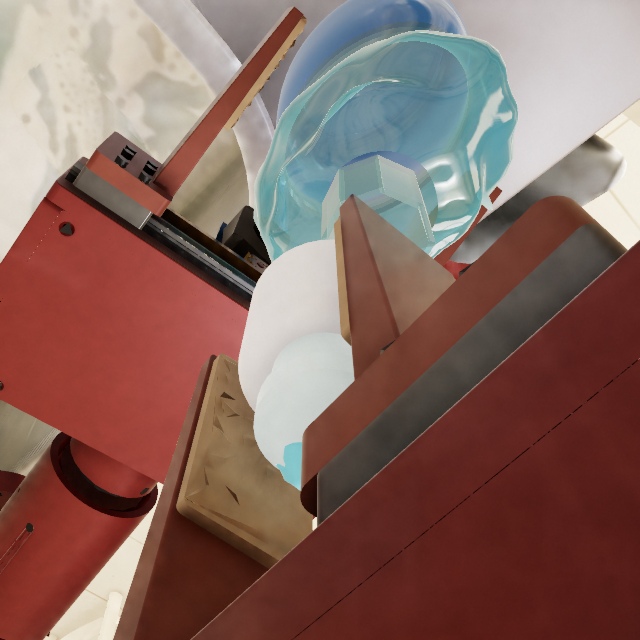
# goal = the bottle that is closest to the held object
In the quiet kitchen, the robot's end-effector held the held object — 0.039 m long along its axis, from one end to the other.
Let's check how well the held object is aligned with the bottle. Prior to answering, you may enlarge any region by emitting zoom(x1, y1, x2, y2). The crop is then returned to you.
zoom(150, 100, 510, 460)
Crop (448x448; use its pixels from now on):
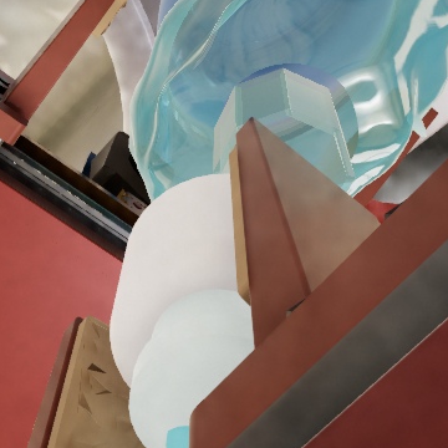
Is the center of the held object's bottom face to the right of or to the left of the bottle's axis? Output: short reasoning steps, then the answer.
Leading end at (225, 268), bottle at (284, 175)
Gap along the axis ≈ 28.2 mm
Pushed straight on, it lands at (226, 184)
Its miss has a component of 58.4 px to the left
Scale that way ≈ 5.53 px/mm
Offset = 58.4 / 5.53 = 10.6 mm
Answer: Left
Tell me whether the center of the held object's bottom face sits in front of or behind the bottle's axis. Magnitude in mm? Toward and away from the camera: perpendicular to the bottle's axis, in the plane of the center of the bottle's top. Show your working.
Leading end at (225, 268), bottle at (284, 175)
Gap along the axis ≈ 28.2 mm
Pushed straight on, it lands at (226, 184)
Its miss has a component of 4.8 px away from the viewer
Scale that way ≈ 4.95 px/mm
Offset = 4.8 / 4.95 = 1.0 mm
Answer: Behind, 1.0 mm
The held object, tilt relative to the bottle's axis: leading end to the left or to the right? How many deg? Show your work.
Leading end at (225, 268)
20 mm back along its center line: (226, 339)
If it were straight, that would be at (225, 351)
The difference has a component of 1.7 px to the right
At about 7.57 px/mm, that's 1.7 / 7.57 = 0.2 mm
Its back end leans asin(0.2 / 20) = 1° that way, so its leading end points to the left
Answer: Left, 1°
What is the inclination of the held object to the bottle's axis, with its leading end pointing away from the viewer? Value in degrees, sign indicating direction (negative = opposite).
6
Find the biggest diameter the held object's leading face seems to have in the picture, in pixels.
202 px
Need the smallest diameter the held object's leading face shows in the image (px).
179 px
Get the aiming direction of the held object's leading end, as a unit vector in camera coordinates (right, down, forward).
[0.01, -0.47, 0.88]
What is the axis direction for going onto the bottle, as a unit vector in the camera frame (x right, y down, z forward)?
[0.02, -0.55, 0.83]
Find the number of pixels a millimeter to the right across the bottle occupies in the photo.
5.6
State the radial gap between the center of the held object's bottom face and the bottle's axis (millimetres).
10.6 mm
